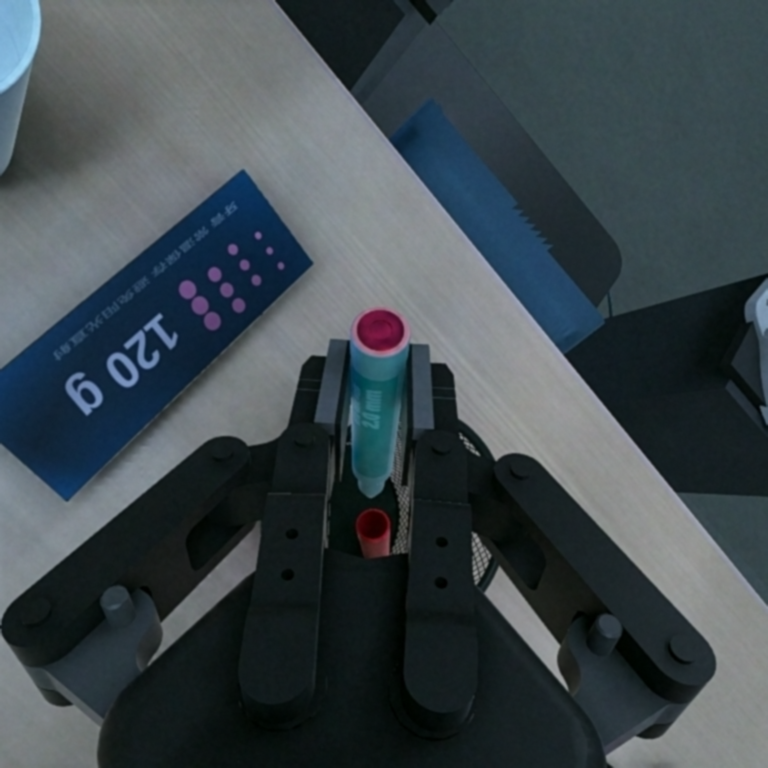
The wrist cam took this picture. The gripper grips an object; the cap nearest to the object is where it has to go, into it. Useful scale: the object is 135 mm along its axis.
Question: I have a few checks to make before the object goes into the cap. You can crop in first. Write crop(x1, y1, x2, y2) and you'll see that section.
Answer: crop(320, 460, 420, 560)
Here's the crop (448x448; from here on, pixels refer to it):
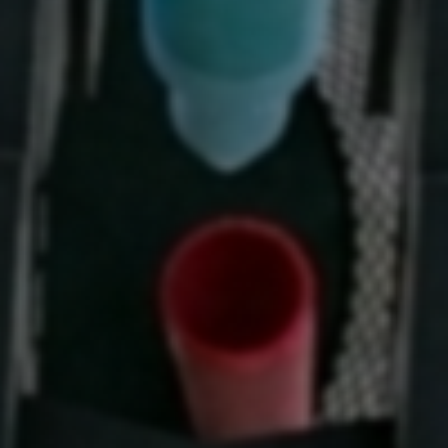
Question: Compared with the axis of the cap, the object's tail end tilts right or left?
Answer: Right
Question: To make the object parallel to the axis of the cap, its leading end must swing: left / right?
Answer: Right
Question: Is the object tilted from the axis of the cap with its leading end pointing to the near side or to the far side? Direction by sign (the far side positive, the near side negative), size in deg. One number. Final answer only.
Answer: 5
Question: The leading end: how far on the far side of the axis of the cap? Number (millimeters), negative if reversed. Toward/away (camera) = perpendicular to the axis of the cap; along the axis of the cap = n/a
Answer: 2.4
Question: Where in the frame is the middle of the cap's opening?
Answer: (236, 290)
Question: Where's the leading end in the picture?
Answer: (226, 156)
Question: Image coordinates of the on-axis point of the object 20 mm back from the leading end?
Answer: (230, 87)
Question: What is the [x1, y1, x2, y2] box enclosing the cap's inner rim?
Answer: [173, 230, 300, 351]
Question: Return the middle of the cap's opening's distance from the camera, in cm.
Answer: 32.0 cm
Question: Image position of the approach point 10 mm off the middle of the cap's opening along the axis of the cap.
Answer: (232, 256)
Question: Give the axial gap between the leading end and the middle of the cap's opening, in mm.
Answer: 31.1
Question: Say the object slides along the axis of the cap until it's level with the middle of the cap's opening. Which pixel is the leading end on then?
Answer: (239, 268)
